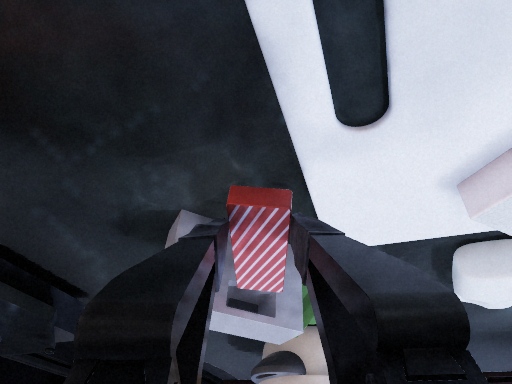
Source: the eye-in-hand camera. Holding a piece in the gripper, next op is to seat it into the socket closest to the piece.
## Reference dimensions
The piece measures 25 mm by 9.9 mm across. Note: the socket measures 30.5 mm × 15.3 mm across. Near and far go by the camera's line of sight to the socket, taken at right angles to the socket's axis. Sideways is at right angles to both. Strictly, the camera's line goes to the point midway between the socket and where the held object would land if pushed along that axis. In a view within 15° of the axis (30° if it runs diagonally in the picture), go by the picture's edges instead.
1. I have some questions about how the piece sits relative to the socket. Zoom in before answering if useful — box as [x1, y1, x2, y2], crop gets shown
[180, 140, 420, 380]
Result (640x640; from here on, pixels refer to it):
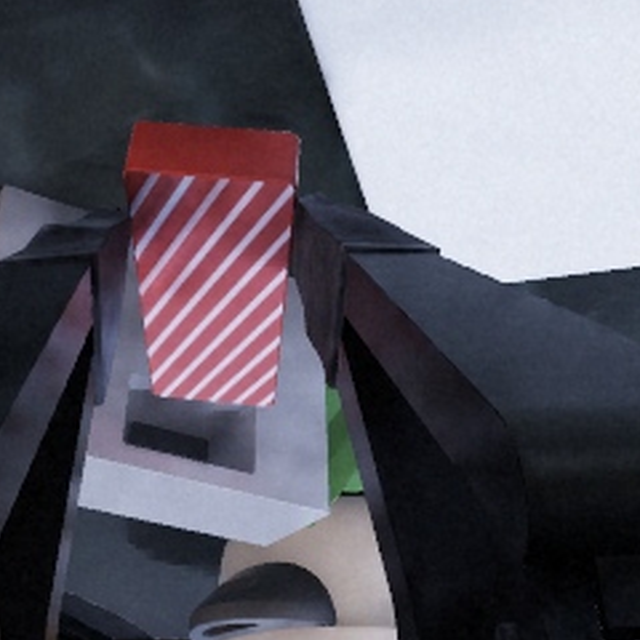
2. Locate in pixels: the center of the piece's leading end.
[215, 380]
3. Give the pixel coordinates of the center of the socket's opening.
[192, 423]
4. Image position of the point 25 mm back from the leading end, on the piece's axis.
[214, 321]
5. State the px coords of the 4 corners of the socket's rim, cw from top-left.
[130, 372], [256, 406], [254, 475], [122, 443]
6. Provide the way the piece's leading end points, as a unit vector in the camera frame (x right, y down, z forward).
[0.02, 0.64, 0.77]
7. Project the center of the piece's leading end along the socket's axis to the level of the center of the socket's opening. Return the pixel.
[192, 398]
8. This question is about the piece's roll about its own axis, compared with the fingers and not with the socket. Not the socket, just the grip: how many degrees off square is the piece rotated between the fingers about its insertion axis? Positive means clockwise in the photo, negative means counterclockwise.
7°
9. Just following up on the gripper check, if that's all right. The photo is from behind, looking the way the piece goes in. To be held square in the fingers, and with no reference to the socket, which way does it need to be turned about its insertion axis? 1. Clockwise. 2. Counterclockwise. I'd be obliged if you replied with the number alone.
2
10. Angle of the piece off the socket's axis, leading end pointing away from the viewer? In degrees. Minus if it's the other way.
20
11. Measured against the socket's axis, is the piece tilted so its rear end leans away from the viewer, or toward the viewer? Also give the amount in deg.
20 degrees toward
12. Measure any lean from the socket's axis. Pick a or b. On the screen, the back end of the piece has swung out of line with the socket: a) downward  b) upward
b
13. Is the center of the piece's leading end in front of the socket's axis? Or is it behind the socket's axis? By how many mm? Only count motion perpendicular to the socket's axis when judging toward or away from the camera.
4 mm behind
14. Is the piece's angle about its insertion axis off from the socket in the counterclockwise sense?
No.
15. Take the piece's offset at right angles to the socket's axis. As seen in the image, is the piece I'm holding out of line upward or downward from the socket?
upward
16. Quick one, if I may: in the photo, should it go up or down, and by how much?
Down, 4 mm
